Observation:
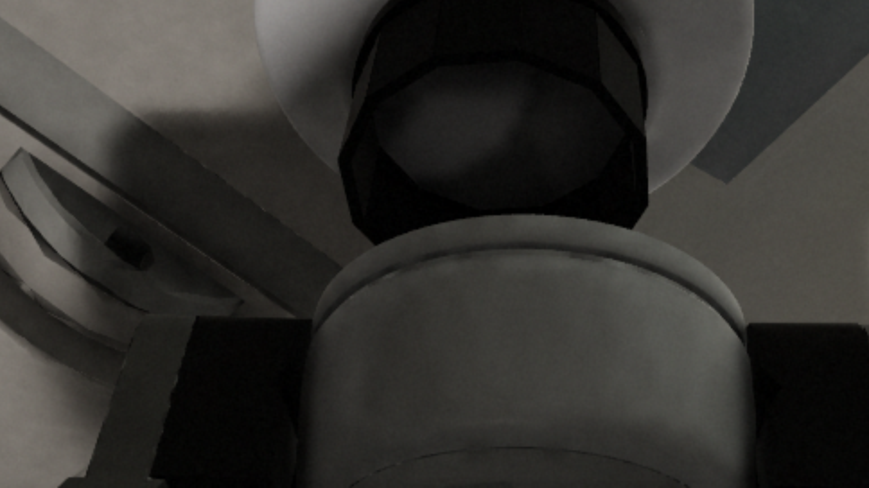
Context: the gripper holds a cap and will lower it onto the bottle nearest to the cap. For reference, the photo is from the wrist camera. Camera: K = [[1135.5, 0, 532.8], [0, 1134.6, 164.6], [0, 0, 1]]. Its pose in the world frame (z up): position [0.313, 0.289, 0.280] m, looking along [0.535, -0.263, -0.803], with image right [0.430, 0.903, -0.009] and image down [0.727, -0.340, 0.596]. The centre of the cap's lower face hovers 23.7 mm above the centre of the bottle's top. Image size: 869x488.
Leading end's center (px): (529, 343)
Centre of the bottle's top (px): (495, 183)
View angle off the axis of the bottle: 37.6 degrees
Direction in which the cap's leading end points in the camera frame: [0.02, -0.76, 0.65]
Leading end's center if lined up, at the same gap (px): (486, 337)
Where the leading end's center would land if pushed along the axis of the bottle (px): (532, 188)
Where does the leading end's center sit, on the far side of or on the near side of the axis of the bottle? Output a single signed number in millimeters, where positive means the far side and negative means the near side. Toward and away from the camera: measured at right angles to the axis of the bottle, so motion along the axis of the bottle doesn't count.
0.5
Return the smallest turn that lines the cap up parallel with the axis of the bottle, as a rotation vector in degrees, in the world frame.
[-6, -11, 0]
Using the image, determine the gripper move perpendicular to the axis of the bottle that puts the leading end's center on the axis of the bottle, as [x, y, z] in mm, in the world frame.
[-2.3, -3.3, 0.0]
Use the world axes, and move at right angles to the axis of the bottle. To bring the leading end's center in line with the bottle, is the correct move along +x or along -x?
-x
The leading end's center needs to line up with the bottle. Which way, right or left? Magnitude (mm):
Left, 4.1 mm
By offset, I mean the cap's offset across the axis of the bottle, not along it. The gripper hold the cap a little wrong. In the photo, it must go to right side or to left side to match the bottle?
Left side
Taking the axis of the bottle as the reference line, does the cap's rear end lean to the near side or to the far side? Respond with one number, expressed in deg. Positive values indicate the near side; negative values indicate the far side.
-12.6
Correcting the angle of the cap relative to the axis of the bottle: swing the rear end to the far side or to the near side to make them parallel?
Near side
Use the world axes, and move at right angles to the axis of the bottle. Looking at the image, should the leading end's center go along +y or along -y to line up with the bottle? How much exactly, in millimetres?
-y, 3.3 mm
